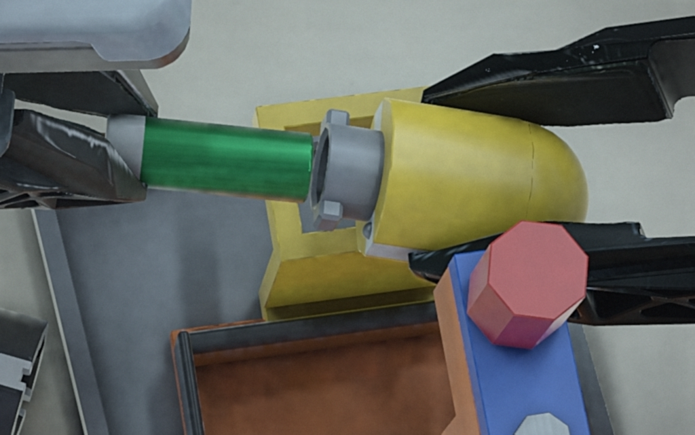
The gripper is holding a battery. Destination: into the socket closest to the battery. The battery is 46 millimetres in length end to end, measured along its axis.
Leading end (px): (310, 168)
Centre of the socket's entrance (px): (320, 167)
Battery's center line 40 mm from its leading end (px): (122, 149)
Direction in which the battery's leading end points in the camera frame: [0.99, 0.10, 0.10]
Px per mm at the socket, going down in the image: 4.6
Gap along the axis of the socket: 3 mm
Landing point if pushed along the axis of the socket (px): (323, 170)
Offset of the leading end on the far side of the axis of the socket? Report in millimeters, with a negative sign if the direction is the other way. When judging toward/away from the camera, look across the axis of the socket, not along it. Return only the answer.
-5
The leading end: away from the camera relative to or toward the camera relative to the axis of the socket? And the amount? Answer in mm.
Toward, 5 mm
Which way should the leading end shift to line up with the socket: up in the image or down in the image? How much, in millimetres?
Up, 1 mm
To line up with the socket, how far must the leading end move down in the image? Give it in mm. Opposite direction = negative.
-1
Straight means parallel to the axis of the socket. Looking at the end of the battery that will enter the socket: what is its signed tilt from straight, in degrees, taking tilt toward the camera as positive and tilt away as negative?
4°
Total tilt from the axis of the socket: 5°
